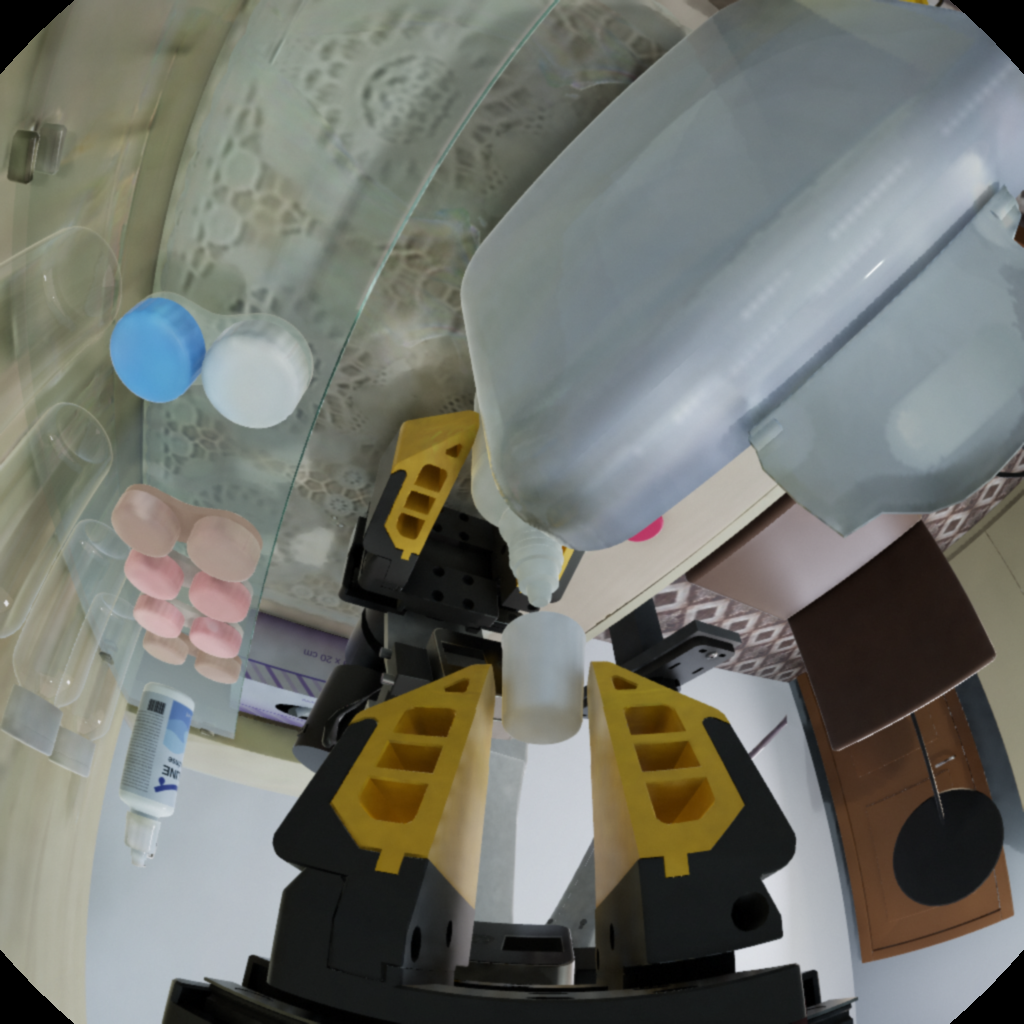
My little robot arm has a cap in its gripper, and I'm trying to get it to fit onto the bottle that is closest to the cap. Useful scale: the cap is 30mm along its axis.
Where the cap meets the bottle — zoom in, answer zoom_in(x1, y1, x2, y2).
zoom_in(460, 560, 670, 770)
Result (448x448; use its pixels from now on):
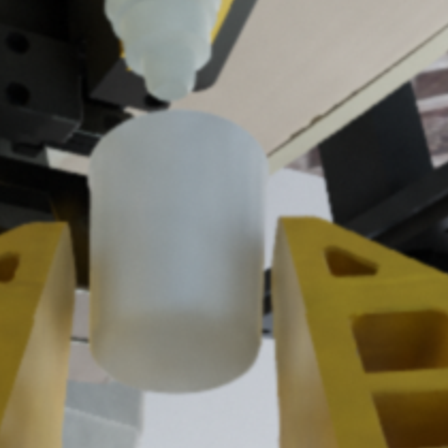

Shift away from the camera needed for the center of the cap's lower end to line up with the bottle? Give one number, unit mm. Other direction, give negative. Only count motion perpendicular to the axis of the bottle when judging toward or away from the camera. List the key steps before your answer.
Leading end at (178, 171), bottle at (171, 92)
Gap along the axis ≈ 12.7 mm
Pushed straight on, it lands at (170, 94)
Its miss has a component of 1.9 px away from the camera
Scale that way ≈ 3.62 px/mm
Offset = 1.9 / 3.62 = 0.5 mm
Answer: -0.5

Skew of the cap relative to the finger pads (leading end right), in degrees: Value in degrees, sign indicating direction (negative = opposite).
0

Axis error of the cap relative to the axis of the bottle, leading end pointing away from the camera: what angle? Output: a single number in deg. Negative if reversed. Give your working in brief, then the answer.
If it were straight, the cap would be seen about 63° from end-on
It's seen about 47° from end-on
Its rear end leans 63 - 47 = 16° towards the camera, so its leading end points away from the camera
Answer: 16

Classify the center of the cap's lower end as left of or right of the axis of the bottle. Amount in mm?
0.2 mm left

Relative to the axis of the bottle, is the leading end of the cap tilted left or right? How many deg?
5° right

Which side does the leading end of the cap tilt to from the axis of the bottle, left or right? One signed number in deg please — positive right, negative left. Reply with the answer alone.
5

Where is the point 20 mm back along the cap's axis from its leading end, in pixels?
(176, 288)

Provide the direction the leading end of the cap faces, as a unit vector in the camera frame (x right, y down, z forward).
[0.06, -0.52, 0.85]

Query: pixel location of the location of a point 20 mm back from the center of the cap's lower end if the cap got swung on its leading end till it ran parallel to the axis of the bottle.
(192, 307)

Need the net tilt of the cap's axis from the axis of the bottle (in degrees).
16
